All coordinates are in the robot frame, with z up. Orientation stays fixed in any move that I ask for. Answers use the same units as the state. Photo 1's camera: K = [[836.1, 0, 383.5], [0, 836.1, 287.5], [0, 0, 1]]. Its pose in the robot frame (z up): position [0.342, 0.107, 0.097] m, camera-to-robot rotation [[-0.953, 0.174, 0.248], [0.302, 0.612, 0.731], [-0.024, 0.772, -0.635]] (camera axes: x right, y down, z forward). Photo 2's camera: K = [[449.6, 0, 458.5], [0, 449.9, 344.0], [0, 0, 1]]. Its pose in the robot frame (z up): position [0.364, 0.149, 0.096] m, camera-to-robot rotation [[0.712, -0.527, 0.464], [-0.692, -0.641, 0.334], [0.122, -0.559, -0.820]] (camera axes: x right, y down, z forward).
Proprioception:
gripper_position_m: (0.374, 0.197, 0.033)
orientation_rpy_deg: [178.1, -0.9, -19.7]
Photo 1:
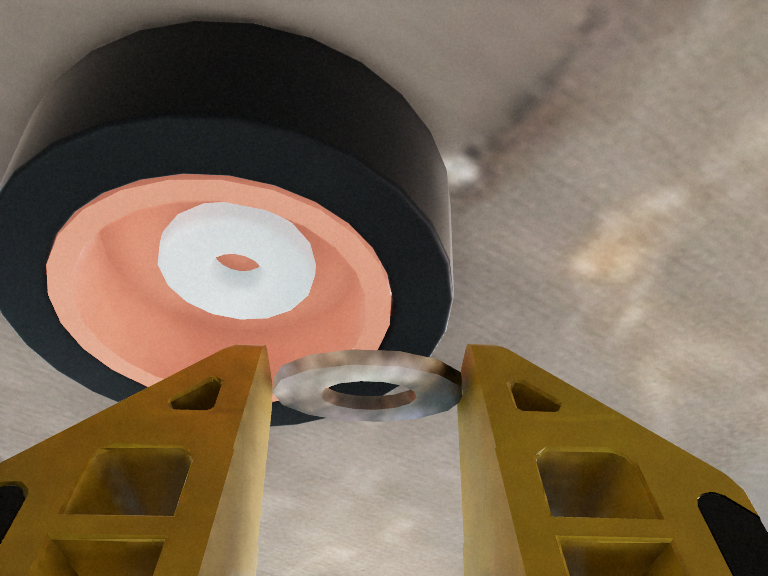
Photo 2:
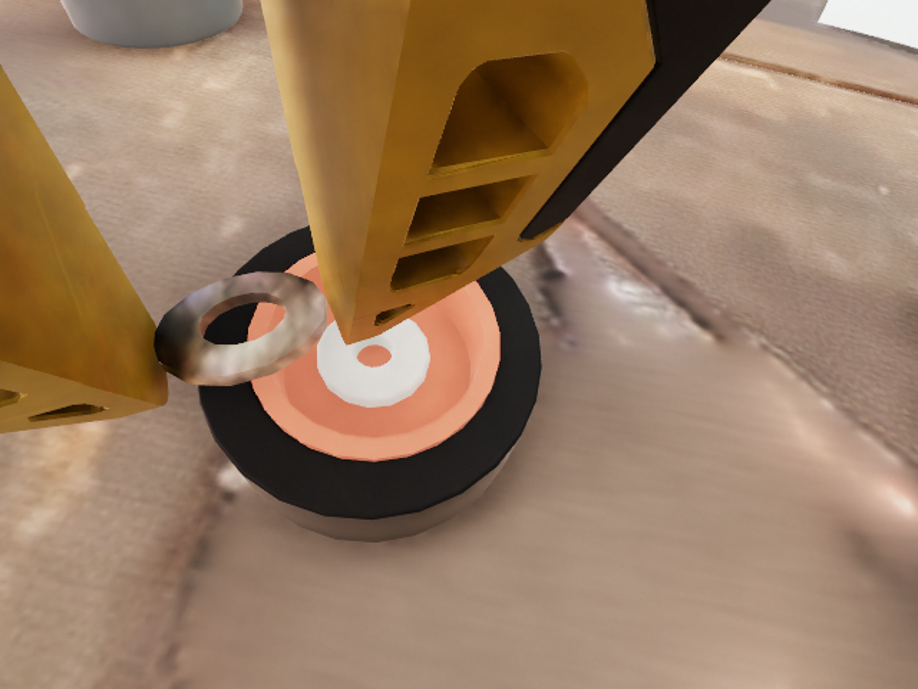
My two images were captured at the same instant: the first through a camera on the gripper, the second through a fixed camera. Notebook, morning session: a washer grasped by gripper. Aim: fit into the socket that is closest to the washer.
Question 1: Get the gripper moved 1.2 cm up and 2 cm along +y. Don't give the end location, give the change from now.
(0.000, 0.020, 0.012)
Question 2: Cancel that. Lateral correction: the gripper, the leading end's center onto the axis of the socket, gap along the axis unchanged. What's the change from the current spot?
(0.021, -0.007, 0.000)
